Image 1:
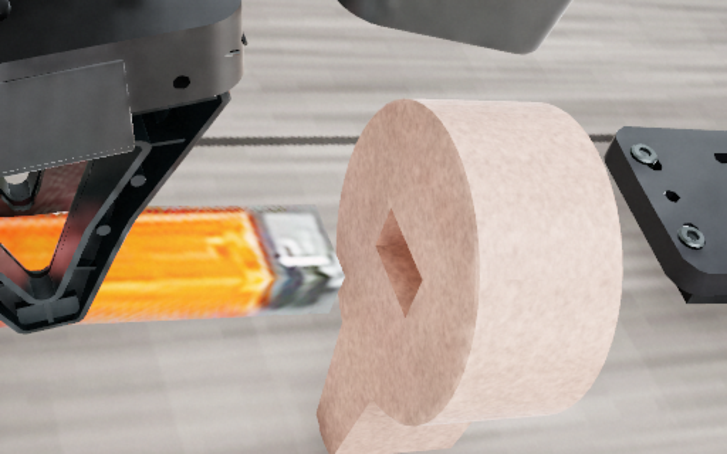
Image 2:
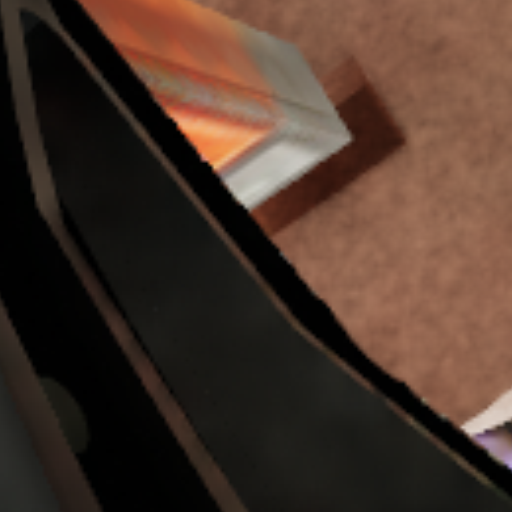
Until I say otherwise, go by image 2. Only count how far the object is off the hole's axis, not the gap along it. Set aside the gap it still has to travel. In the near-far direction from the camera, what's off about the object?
It's too near the camera.
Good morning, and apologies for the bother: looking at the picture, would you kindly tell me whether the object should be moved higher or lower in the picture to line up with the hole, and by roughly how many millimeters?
Higher, by 1.7 mm
